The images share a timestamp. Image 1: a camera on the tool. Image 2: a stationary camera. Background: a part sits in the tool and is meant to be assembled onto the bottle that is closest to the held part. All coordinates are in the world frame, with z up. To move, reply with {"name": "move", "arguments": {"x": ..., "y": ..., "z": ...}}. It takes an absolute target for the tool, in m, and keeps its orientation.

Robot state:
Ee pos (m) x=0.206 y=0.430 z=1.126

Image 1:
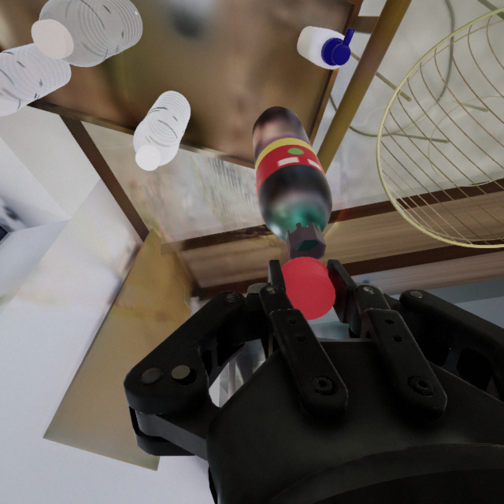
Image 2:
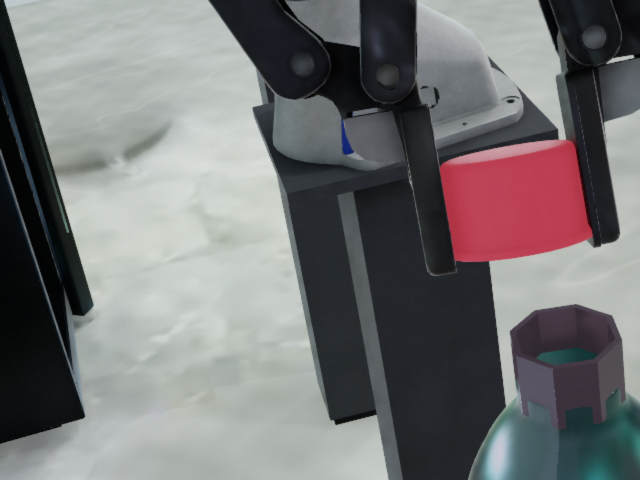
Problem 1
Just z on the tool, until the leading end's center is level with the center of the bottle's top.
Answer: {"name": "move", "arguments": {"x": 0.206, "y": 0.430, "z": 1.100}}
